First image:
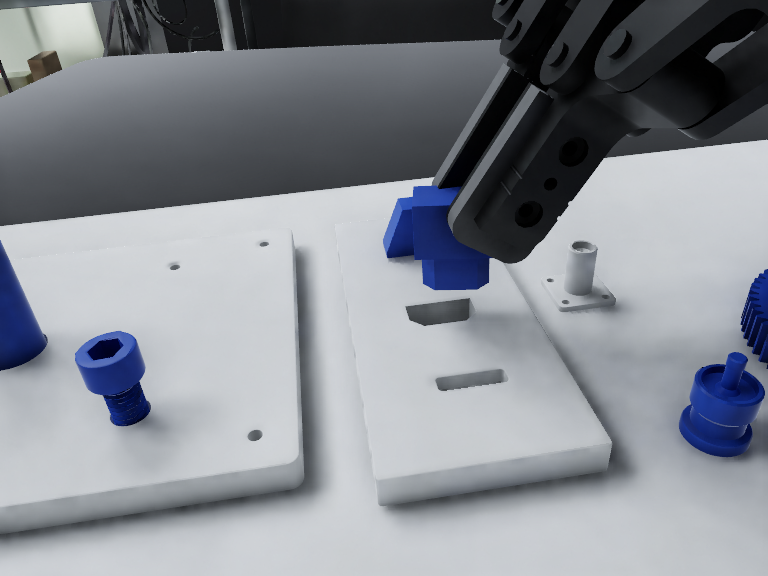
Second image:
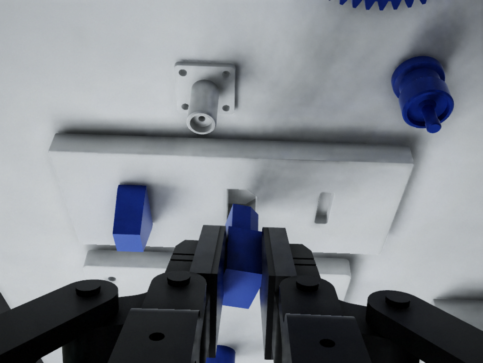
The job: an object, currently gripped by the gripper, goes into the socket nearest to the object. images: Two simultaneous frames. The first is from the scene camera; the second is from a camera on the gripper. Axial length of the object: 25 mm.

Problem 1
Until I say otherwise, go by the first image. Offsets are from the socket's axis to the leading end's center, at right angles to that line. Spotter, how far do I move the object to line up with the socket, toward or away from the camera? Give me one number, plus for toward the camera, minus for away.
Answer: +1 mm
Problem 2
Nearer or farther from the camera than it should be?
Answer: farther
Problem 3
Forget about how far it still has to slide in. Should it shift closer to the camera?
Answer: Yes
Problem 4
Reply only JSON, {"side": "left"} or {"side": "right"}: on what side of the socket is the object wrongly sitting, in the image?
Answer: {"side": "right"}
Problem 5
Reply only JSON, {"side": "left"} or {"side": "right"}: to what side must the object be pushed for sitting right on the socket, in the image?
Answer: {"side": "left"}
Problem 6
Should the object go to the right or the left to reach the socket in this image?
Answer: The left
